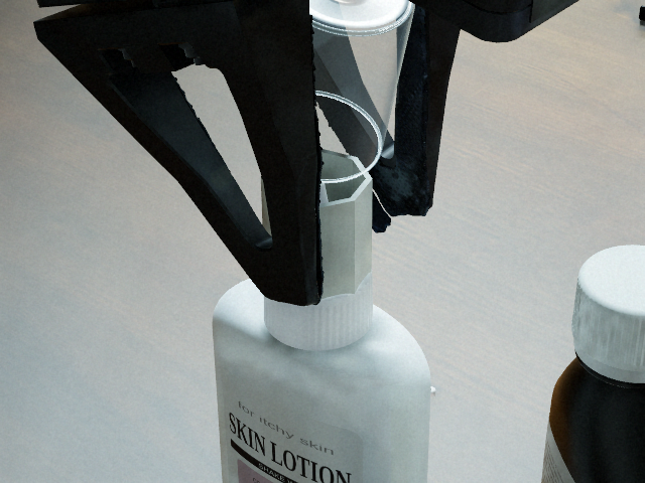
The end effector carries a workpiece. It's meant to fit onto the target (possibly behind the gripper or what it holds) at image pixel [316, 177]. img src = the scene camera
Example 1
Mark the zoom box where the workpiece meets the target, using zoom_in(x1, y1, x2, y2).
zoom_in(140, 0, 520, 380)
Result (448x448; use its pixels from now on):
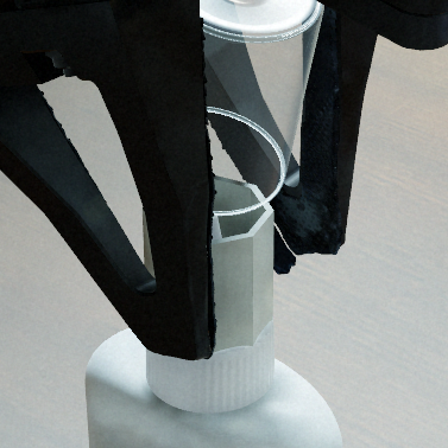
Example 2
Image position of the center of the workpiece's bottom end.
[206, 160]
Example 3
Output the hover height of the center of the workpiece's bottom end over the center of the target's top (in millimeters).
11.6 mm
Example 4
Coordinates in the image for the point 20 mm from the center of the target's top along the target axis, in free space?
[206, 121]
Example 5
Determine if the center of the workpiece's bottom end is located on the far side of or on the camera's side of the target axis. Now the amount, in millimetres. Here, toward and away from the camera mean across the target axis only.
camera's side, 0.7 mm
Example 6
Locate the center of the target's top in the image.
[208, 209]
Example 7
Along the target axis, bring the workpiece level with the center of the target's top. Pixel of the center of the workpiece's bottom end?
[207, 211]
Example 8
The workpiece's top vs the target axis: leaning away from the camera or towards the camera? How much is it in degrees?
towards, 10 deg
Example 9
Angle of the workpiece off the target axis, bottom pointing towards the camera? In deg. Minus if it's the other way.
-10
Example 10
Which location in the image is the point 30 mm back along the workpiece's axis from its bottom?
[231, 38]
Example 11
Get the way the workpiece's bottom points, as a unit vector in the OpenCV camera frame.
[-0.16, 0.70, 0.70]
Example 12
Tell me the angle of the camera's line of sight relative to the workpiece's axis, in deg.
49 deg
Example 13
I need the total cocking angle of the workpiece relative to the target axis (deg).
14 deg
